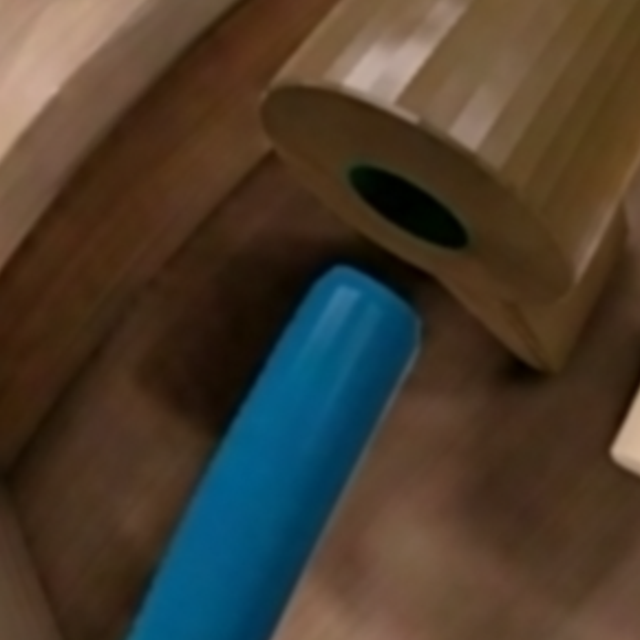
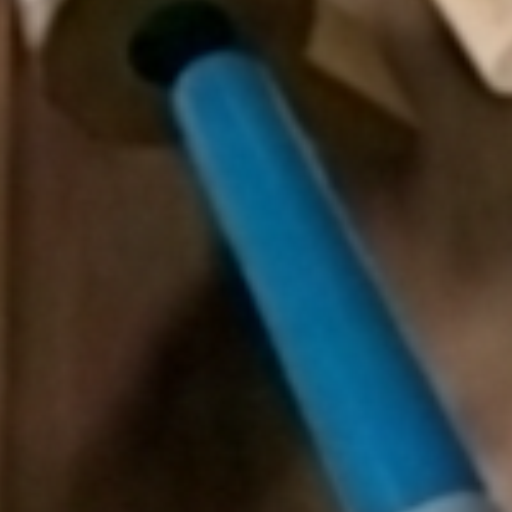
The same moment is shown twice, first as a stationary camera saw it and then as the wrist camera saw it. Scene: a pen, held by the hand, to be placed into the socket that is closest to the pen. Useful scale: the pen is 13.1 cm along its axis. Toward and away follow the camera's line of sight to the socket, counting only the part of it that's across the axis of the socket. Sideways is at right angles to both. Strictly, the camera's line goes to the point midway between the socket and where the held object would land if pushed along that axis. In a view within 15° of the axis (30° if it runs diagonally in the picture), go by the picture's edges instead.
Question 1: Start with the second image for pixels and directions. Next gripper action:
Tilt the pen's rear end 7° away from the camera, pivoting on its leading end. Move the pen 2.4 mm left. Then slide it straight in.
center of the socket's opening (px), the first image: x=407, y=208
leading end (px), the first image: x=377, y=293
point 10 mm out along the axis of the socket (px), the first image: x=365, y=275
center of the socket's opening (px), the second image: x=181, y=43
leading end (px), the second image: x=215, y=83
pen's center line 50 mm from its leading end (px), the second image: x=317, y=297
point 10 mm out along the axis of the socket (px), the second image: x=198, y=83
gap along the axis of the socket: 11.2 mm
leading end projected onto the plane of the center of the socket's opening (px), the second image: x=195, y=38
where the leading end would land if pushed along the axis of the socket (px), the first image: x=423, y=218
